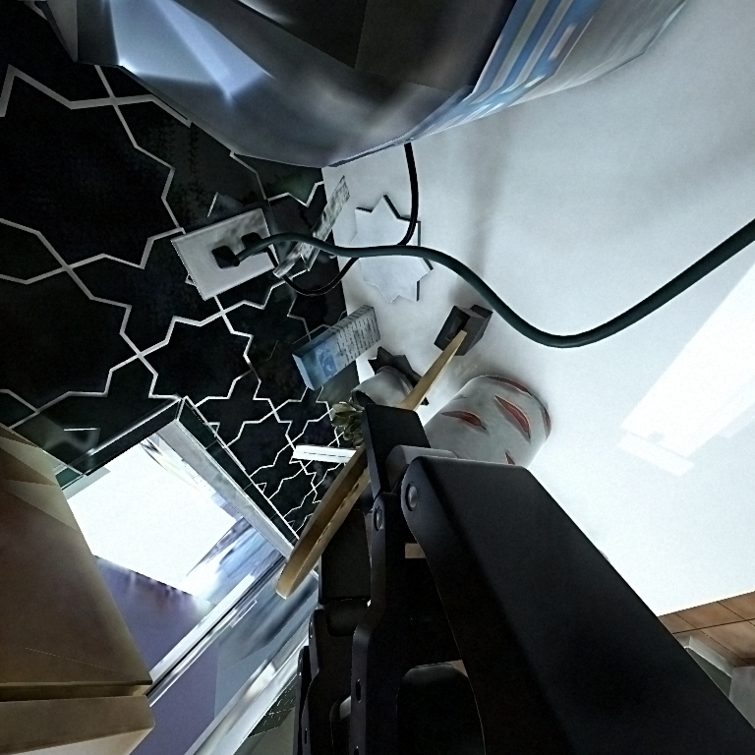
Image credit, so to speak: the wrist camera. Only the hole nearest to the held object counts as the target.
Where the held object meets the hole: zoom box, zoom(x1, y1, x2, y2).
zoom(390, 280, 490, 380)
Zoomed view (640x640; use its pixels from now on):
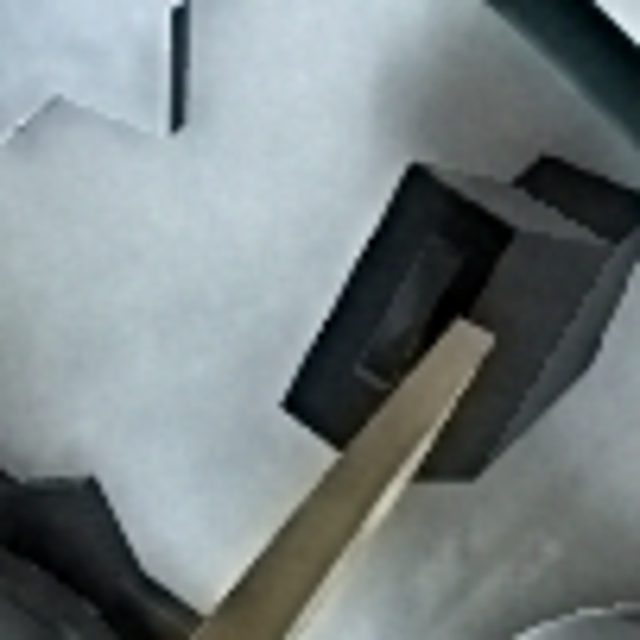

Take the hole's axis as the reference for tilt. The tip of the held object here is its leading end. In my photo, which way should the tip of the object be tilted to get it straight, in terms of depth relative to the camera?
Toward the camera

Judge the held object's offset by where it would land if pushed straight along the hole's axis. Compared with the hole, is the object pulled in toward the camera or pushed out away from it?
Pulled in

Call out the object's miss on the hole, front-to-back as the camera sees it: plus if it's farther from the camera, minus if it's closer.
-11.9 mm

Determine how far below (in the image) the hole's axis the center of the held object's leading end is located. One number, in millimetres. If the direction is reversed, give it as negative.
11.2

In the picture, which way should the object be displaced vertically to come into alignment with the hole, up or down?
Up

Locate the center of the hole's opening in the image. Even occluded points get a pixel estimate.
(409, 314)

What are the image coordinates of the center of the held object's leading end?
(446, 382)

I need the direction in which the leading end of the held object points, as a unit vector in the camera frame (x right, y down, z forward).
[0.40, -0.34, 0.85]

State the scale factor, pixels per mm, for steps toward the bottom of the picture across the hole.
5.6

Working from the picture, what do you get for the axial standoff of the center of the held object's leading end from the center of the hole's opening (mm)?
4.2 mm

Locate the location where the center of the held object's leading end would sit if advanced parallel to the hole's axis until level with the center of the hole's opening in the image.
(459, 383)

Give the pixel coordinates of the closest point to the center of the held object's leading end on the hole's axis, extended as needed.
(396, 313)
